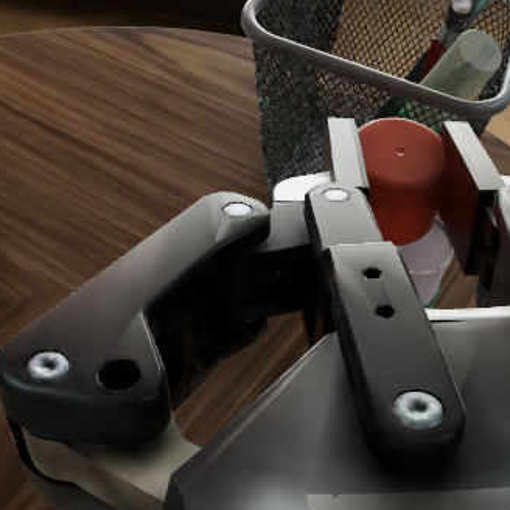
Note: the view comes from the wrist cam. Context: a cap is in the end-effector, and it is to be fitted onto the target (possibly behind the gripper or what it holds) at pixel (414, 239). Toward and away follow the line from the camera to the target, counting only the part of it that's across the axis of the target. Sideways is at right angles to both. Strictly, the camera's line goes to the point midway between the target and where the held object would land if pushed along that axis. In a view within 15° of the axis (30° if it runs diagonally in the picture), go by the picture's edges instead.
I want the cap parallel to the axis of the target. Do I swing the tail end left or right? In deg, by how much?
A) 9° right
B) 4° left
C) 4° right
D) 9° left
C
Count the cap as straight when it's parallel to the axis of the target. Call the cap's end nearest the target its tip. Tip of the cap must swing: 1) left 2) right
1
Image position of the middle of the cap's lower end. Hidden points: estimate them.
(387, 207)
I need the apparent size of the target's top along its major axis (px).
82 px
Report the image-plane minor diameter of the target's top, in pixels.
64 px
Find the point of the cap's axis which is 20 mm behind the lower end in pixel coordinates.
(399, 155)
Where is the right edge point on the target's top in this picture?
(453, 253)
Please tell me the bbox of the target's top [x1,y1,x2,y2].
[374, 206, 454, 274]
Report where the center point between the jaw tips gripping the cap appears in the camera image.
(394, 155)
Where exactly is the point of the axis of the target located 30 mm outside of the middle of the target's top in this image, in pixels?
(443, 169)
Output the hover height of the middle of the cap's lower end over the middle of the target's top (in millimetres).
12.2 mm
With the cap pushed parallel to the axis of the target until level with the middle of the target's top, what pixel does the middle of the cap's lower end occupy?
(378, 234)
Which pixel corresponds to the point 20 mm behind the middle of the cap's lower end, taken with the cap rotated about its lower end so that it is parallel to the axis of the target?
(404, 157)
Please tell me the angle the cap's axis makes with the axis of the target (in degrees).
4°
